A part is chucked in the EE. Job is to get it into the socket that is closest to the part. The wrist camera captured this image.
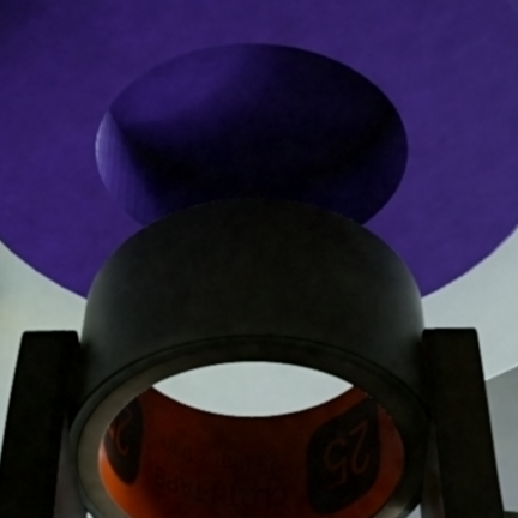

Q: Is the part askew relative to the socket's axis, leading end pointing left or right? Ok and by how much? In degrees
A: 0°

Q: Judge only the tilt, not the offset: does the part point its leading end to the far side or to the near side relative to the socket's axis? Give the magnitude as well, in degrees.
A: far side, 10°

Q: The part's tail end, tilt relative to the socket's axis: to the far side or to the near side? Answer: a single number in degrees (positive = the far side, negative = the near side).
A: -10

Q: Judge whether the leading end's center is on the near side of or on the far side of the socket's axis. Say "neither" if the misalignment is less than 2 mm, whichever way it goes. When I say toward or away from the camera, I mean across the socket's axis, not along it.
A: neither

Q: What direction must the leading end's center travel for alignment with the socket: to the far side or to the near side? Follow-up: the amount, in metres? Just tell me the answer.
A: far side, 0.0002 m

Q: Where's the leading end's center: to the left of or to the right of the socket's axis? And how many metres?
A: right, 0.0004 m

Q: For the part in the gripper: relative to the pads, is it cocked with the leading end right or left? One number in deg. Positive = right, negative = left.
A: 0

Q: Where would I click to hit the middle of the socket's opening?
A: [252, 160]

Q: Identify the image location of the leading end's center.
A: [253, 326]

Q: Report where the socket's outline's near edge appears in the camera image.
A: [252, 40]

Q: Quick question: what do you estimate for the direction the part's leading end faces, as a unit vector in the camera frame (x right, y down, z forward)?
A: [0.00, -0.70, 0.71]

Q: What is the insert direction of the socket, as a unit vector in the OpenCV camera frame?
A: [0.00, -0.82, 0.58]

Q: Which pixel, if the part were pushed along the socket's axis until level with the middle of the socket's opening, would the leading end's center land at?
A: [254, 159]
